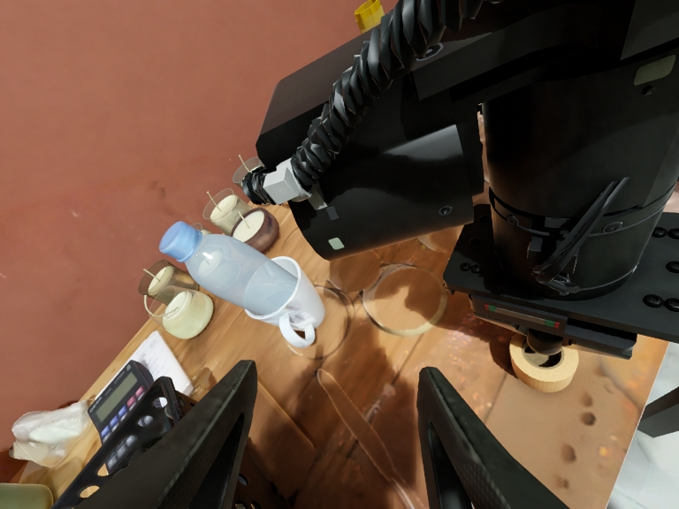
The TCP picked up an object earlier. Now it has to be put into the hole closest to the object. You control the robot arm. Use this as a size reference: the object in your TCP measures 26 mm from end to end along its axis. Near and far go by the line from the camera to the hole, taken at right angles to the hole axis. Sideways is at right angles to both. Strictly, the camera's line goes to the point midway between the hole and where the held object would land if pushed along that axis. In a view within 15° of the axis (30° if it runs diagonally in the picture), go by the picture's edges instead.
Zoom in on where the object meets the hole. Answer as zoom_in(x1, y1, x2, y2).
zoom_in(490, 310, 590, 410)
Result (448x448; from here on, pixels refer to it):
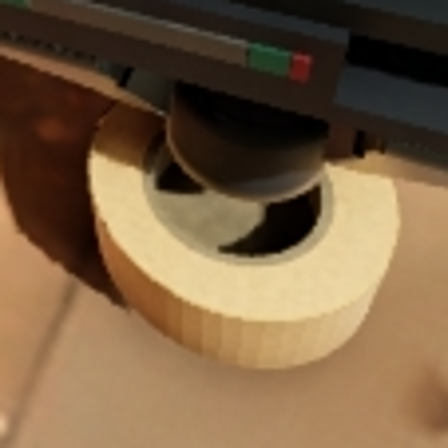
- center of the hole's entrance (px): (234, 185)
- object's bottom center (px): (244, 141)
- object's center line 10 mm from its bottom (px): (248, 114)
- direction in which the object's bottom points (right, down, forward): [0.40, 0.65, 0.65]
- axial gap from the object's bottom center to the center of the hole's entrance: 2.7 mm
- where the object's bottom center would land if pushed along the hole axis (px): (244, 146)
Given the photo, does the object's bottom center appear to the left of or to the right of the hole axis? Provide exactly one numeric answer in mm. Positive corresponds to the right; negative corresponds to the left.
0.8
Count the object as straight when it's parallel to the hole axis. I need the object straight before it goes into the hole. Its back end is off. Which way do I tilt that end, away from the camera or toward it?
Toward the camera.
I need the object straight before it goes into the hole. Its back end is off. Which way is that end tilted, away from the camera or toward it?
Away from the camera.
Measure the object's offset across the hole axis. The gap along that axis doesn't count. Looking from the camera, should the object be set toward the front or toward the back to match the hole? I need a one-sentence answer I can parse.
It should be set toward the front.
